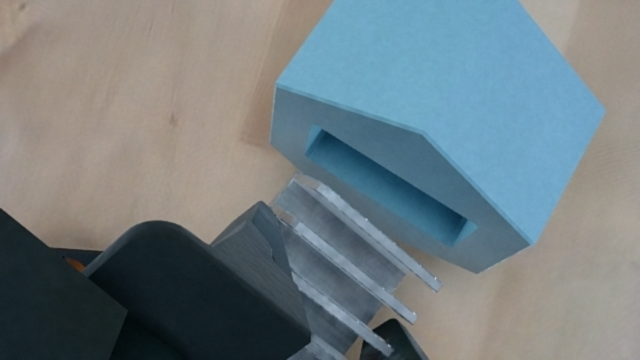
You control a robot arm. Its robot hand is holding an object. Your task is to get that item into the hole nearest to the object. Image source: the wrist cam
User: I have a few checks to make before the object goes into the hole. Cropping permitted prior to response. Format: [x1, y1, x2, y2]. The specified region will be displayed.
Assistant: [260, 60, 560, 360]
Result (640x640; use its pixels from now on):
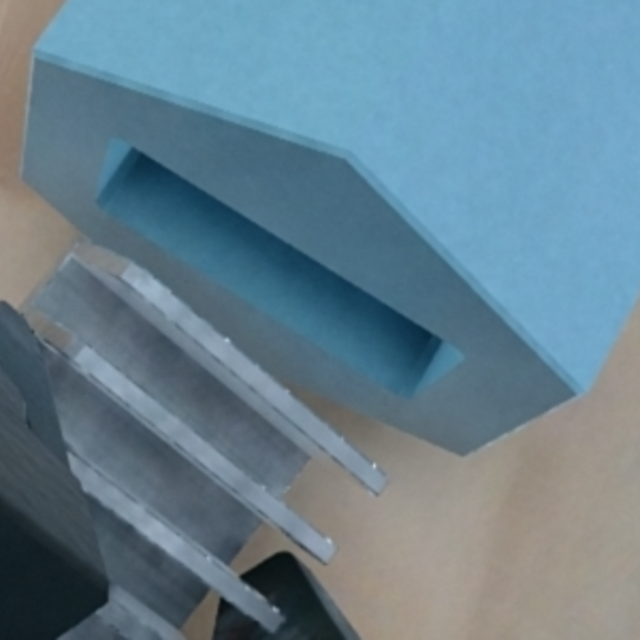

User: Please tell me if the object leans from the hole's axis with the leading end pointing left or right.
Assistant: Right

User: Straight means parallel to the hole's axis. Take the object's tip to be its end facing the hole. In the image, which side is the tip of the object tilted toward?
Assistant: Right

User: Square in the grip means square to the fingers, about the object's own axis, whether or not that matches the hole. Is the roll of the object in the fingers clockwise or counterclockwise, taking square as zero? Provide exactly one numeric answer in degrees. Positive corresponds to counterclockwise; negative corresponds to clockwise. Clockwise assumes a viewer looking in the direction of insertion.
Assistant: -1

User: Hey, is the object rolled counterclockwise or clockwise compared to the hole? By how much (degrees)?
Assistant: Clockwise, 26°

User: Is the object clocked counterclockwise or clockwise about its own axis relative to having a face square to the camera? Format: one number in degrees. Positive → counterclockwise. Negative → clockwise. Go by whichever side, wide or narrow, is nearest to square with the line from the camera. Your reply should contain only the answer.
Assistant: -27

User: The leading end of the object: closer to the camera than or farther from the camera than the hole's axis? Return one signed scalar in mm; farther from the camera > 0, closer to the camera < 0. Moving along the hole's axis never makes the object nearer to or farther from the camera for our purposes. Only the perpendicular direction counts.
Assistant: 12.5

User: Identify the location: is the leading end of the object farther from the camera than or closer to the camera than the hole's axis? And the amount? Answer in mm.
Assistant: Farther, 12.5 mm

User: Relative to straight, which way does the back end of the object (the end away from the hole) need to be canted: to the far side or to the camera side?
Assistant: Camera side

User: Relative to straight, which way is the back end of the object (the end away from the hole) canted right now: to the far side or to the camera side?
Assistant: Far side
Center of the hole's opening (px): (267, 274)
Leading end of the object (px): (232, 356)
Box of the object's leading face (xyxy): [73, 232, 397, 483]
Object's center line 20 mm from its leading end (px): (126, 493)
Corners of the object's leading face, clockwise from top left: (73, 232), (137, 261), (397, 483), (310, 433)
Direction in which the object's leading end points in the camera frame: [0.62, -0.78, 0.10]
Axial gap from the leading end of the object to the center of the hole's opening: 6.3 mm
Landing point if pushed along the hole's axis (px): (259, 312)
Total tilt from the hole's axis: 13°
